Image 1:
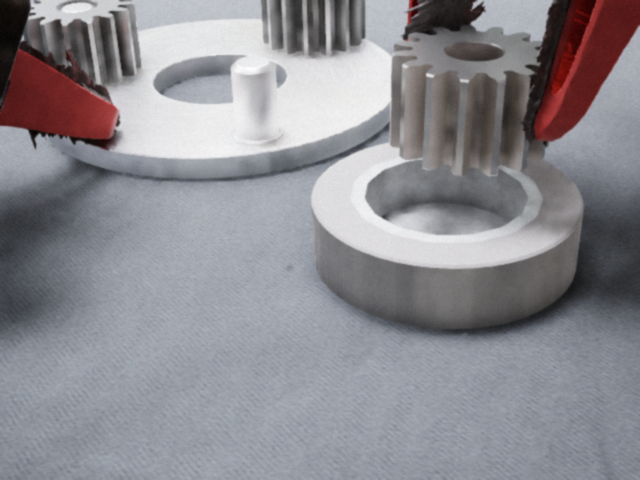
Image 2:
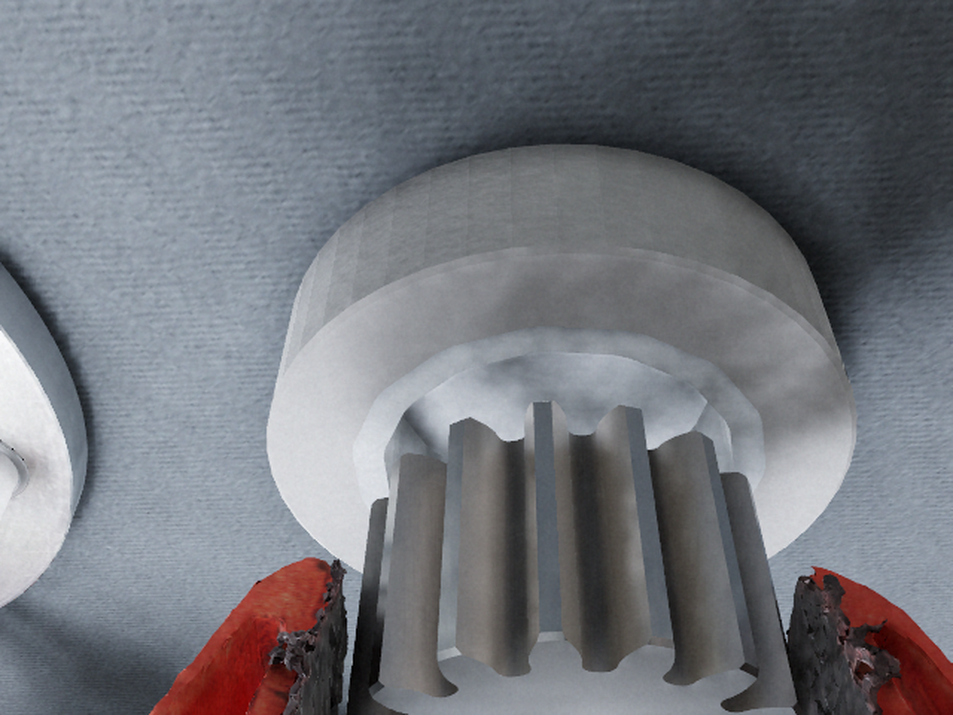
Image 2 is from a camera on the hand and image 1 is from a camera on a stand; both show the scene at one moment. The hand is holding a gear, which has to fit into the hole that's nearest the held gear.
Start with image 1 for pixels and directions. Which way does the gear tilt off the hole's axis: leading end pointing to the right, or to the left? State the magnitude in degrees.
1° left

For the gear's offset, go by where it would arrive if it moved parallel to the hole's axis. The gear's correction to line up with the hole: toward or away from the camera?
Toward

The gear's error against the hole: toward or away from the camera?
Away

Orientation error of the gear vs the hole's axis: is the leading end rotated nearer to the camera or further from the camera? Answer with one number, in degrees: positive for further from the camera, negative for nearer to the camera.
-1
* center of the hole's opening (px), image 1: [445, 194]
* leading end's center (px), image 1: [468, 142]
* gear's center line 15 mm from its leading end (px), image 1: [471, 89]
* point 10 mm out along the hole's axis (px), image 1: [447, 161]
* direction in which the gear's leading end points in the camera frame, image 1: [0.01, 0.86, 0.51]
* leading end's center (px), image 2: [560, 527]
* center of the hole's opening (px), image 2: [557, 473]
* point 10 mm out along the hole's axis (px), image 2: [560, 540]
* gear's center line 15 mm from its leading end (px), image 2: [566, 650]
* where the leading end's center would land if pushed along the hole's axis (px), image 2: [555, 435]
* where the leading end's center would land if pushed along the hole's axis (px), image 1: [465, 185]
